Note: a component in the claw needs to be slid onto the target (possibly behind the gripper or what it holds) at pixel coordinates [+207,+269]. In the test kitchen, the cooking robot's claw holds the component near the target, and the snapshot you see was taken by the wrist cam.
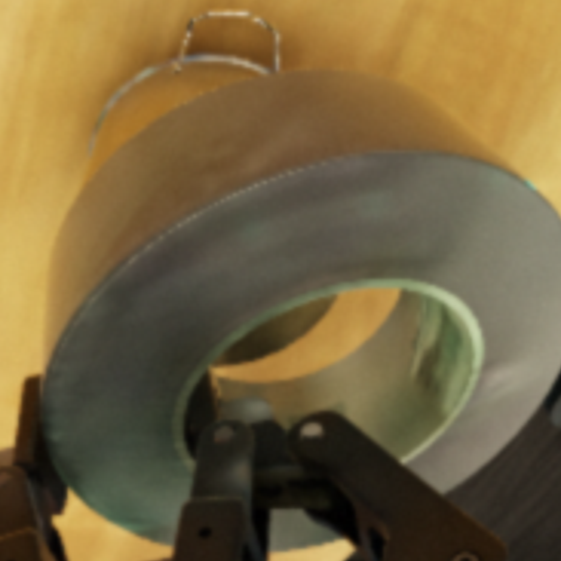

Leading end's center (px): (288, 292)
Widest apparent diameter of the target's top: 281 px
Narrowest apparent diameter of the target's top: 226 px
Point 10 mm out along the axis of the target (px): (207, 288)
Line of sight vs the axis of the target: 36.5°
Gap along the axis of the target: 16.2 mm
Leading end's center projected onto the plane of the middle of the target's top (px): (283, 260)
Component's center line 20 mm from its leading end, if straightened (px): (295, 337)

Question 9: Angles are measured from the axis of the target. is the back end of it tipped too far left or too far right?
right

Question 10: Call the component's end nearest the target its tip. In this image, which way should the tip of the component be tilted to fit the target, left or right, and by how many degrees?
Right, 8.9 degrees

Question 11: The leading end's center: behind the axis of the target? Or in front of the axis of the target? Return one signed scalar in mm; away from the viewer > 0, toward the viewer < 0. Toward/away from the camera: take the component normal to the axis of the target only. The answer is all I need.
-0.7

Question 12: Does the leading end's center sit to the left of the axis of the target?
No

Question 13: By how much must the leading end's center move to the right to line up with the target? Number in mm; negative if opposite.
-23.9
